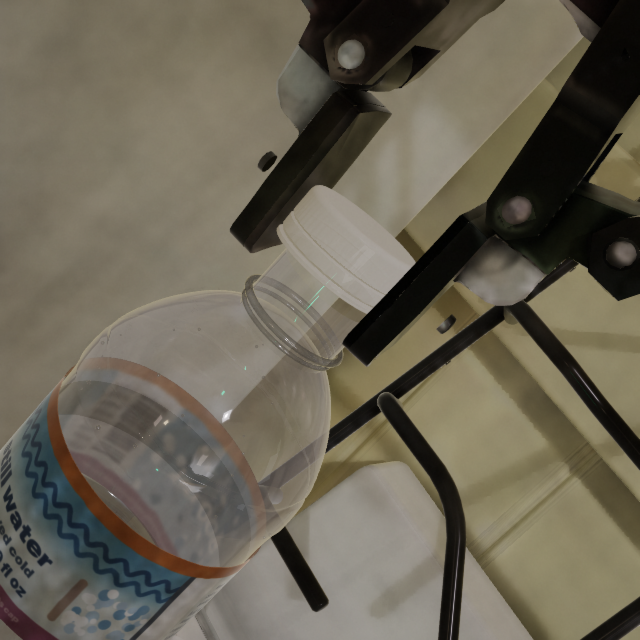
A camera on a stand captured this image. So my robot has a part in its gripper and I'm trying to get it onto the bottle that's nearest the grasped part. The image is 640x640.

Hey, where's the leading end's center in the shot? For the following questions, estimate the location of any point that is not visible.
[330, 271]

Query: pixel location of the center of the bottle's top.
[297, 316]

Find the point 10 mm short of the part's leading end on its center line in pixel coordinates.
[361, 235]

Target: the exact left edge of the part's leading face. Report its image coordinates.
[277, 227]

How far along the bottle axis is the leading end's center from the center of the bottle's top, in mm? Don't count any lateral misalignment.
16 mm

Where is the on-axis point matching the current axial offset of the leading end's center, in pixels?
[344, 265]

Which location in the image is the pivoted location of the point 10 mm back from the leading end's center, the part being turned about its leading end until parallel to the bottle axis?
[362, 236]

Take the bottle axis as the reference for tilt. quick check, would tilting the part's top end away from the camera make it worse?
yes

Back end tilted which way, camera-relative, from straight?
Away from the camera.

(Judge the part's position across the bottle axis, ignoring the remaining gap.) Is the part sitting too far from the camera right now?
No

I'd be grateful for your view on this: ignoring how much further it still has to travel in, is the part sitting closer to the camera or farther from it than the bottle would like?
closer

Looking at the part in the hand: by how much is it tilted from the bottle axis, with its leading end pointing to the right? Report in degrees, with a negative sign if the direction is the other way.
3

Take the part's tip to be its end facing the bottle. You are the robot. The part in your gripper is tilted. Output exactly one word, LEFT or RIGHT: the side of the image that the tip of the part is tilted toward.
RIGHT
